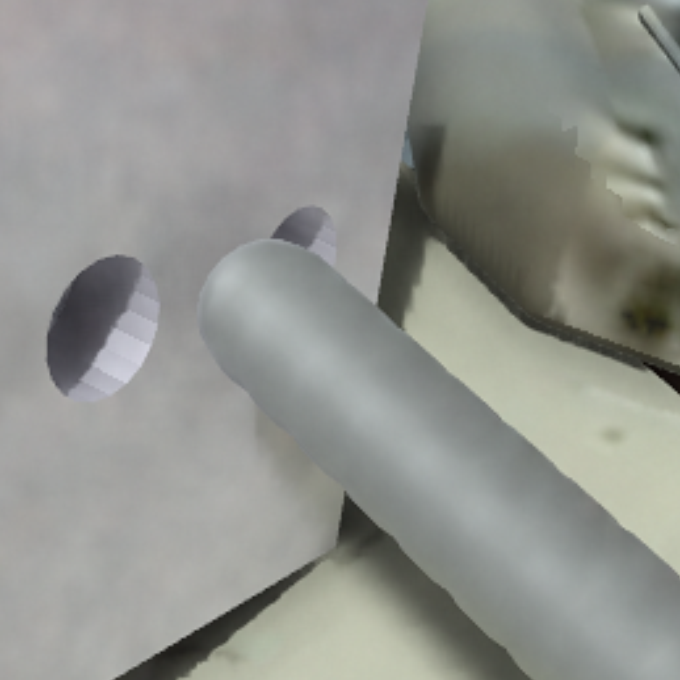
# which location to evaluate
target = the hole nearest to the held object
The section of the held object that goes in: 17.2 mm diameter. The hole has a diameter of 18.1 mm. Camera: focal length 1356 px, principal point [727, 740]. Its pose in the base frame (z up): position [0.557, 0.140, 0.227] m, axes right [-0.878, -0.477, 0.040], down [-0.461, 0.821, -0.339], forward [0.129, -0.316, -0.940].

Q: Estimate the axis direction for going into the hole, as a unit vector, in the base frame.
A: [1.00, 0.00, 0.00]
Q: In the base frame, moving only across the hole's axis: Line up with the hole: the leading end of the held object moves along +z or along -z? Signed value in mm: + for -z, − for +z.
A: 5
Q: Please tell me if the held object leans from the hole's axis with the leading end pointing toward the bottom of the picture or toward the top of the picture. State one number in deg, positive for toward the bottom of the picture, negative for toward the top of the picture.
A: -12.6
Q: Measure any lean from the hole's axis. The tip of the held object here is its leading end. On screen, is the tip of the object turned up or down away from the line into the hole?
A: up
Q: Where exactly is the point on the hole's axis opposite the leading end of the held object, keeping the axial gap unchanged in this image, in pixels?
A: [214, 386]
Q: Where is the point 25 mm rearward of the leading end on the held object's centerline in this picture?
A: [376, 412]
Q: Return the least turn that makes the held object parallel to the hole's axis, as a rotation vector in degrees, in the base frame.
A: [0, -11, 19]
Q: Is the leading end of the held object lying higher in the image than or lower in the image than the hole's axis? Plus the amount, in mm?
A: 11 mm higher
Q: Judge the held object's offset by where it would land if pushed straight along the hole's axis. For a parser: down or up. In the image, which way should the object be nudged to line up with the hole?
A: down
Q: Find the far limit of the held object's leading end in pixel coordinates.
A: [300, 328]
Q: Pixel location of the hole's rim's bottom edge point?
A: [73, 400]
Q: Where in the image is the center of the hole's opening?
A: [105, 330]
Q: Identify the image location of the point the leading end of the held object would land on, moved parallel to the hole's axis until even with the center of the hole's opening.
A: [144, 242]
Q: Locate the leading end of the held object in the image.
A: [254, 297]
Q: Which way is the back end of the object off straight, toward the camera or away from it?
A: Toward the camera, by 17.8°.
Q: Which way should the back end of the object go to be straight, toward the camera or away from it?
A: Away from the camera, by 17.8°.
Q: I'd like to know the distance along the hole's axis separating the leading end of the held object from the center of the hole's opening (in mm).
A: 16
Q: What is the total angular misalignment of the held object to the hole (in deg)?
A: 21.7
